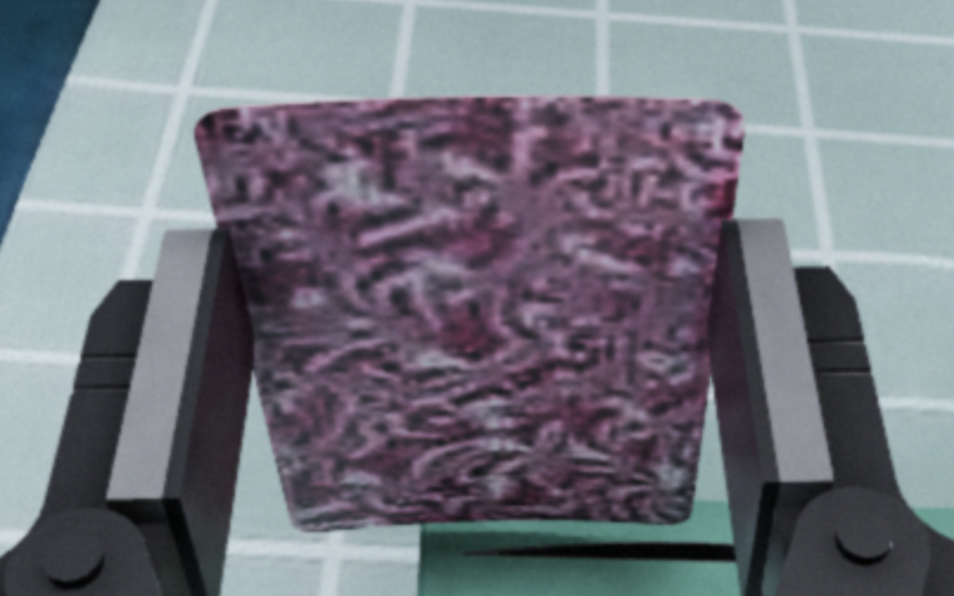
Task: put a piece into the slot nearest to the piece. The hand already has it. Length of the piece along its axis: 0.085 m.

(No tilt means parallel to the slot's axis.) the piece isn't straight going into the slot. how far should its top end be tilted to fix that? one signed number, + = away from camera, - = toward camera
+5.2°
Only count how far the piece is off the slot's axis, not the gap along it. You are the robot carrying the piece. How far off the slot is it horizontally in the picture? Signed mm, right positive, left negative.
-28.9 mm
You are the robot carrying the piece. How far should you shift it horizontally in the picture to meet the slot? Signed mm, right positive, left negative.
+28.9 mm
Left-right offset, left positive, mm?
28.9 mm
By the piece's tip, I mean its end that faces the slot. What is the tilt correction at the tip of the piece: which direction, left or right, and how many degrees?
Left, 4.2°
